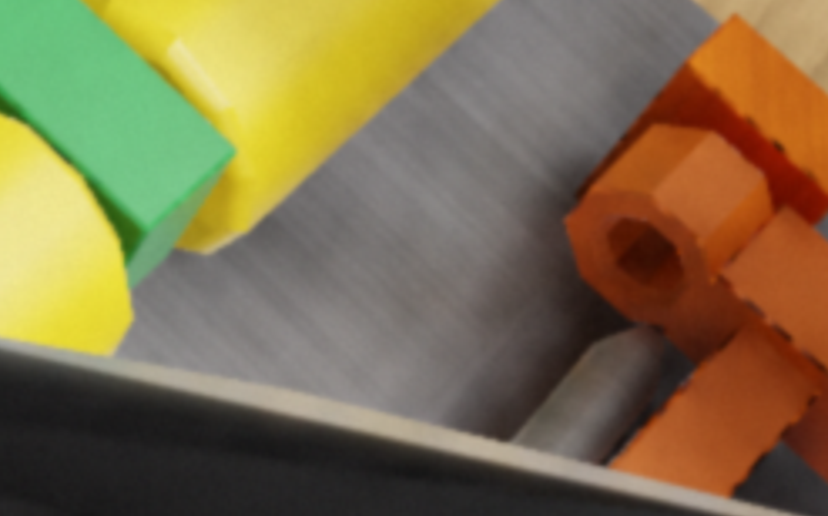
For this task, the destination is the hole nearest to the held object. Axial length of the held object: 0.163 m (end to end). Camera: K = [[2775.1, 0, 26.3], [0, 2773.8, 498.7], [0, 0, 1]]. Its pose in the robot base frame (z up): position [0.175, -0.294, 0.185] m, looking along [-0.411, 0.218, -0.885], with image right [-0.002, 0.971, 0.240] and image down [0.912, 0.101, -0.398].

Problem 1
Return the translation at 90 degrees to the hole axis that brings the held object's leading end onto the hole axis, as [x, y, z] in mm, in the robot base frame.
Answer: [-3.2, -3.5, 2.3]
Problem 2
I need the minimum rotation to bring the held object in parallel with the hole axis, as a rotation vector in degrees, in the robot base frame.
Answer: [8, 9, -2]
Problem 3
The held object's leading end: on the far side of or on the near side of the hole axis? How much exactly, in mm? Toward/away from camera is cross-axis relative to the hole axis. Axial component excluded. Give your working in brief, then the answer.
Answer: Leading end at (648, 338), hole at (638, 259)
Gap along the axis ≈ 3.2 mm
Pushed straight in, it lands at (671, 314)
Its miss has a component of 18.5 px to the far side
Scale that way ≈ 8.21 px/mm
Offset = 18.5 / 8.21 = 2.3 mm
Final answer: 2.3 mm to the far side
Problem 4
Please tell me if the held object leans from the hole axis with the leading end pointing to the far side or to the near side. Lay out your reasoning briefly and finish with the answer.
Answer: Leading end at (648, 338)
10 mm back along its center line: (593, 405)
If it were straight, that would be at (576, 415)
The difference has a component of 16.2 px to the near side
At about 7.87 px/mm, that's 16.2 / 7.87 = 2.1 mm
Its tail end leans asin(2.1 / 10) = 12° that way, so its leading end points to the far side
Final answer: Far side
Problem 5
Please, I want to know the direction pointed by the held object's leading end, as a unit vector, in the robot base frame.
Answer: [-0.76, 0.62, -0.21]
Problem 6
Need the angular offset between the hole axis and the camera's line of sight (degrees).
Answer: 51
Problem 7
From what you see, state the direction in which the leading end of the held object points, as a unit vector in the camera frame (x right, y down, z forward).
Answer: [0.56, -0.54, 0.63]
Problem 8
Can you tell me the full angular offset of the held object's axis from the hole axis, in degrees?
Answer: 12
